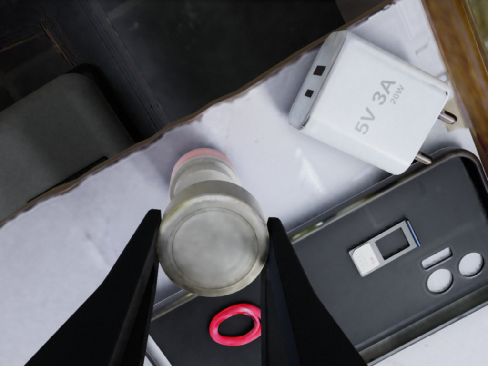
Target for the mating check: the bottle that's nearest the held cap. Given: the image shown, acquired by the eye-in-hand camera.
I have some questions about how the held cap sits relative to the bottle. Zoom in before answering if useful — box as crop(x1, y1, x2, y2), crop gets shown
crop(120, 80, 340, 300)
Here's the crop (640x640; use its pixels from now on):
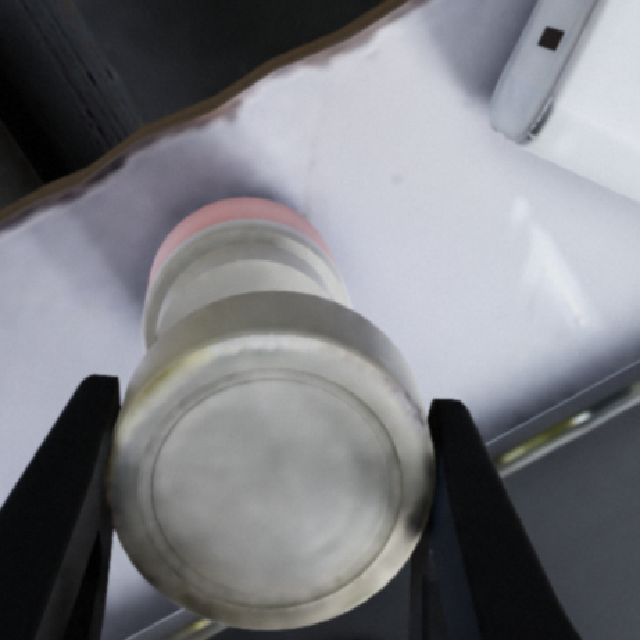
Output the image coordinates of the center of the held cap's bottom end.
(273,435)
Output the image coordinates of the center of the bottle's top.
(252,355)
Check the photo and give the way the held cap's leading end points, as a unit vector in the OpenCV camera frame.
[-0.04, -0.35, 0.94]
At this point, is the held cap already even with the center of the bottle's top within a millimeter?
no
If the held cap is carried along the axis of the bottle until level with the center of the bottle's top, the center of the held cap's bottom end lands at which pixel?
(263,348)
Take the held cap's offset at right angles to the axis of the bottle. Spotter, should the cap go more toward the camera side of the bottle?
No
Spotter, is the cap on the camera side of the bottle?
Yes
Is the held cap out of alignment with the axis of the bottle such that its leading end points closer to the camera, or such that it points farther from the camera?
closer
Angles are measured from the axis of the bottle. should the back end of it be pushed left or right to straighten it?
right
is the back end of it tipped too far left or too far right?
left
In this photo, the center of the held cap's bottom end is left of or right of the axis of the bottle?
right
